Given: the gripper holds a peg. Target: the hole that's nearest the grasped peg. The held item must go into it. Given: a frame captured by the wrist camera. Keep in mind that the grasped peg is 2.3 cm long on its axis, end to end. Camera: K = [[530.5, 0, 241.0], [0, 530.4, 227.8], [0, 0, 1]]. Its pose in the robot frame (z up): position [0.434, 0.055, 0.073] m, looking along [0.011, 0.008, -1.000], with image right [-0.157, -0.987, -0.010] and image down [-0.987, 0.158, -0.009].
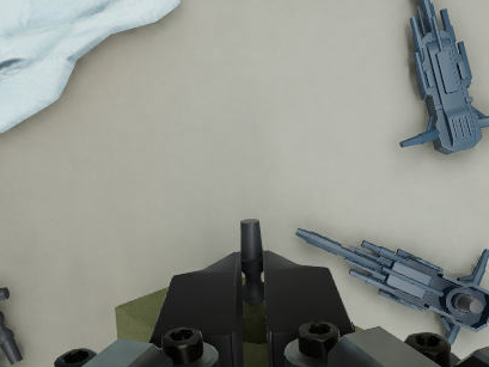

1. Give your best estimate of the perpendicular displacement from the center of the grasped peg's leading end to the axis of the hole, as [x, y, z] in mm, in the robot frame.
[-3.4, -0.2, 9.3]

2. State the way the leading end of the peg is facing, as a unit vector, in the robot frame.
[-0.95, 0.09, -0.28]

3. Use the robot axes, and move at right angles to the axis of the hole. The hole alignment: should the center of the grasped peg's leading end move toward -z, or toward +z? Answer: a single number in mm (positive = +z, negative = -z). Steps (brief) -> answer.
Move to the right ≈ 0.9 mm, along [-0.17, -0.99, 0.02]
Move further from the camera ≈ -9.8 mm, along [0.33, -0.08, -0.94]
z: 0.9 × 0.02 + -9.8 × -0.94 = 9.2 mm
Answer: 9.2

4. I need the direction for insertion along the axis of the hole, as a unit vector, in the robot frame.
[-0.93, 0.15, -0.34]

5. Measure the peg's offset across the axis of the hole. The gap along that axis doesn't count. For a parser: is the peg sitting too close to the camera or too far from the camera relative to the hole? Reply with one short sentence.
It is too far from the camera.

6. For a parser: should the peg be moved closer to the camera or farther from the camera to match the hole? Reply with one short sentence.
It should be moved closer to the camera.

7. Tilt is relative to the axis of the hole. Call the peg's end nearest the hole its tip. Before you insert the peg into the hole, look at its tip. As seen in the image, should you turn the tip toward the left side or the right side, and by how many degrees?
The left side, 4 degrees

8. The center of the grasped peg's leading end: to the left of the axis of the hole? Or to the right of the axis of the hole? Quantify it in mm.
0.9 mm left

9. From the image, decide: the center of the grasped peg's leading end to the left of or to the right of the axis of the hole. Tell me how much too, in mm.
0.9 mm left
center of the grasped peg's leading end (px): (254, 305)
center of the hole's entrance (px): (258, 329)
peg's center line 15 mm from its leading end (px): (251, 251)
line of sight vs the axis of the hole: 60°
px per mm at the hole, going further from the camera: 2.1
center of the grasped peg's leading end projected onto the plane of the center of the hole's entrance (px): (254, 310)
